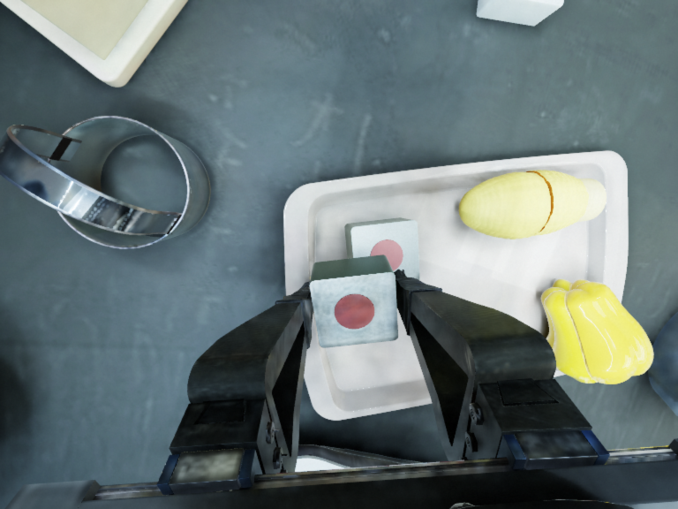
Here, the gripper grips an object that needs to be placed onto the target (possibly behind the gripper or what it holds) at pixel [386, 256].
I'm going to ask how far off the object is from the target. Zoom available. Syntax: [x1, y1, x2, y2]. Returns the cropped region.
[210, 140, 460, 390]
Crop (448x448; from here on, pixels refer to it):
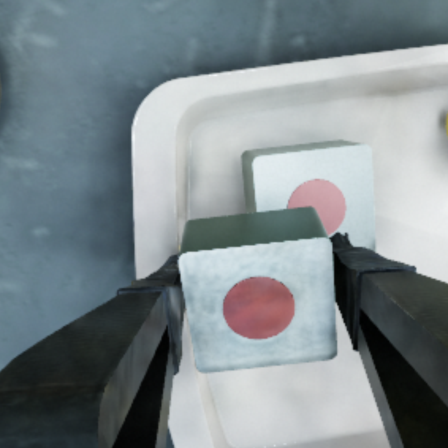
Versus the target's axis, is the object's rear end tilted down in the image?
yes
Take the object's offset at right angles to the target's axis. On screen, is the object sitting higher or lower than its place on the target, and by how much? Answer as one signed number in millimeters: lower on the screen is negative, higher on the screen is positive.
-15.8 mm
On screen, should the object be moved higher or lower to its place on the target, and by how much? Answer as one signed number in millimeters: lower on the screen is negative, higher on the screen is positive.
+15.8 mm
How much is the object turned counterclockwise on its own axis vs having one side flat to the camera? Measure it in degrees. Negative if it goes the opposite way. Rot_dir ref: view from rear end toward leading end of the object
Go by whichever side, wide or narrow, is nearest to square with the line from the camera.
-1
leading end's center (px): (255, 268)
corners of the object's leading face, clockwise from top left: (182, 219), (316, 204), (323, 314), (200, 327)
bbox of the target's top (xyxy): [251, 143, 377, 274]
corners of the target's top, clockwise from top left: (251, 156), (373, 143), (377, 258), (261, 274)
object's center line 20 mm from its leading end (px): (260, 305)
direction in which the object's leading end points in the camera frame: [-0.02, -0.36, 0.93]
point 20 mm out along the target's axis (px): (339, 224)
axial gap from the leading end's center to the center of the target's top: 6.0 mm
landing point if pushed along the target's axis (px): (252, 262)
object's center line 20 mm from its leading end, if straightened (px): (270, 292)
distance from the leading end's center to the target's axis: 25.3 mm
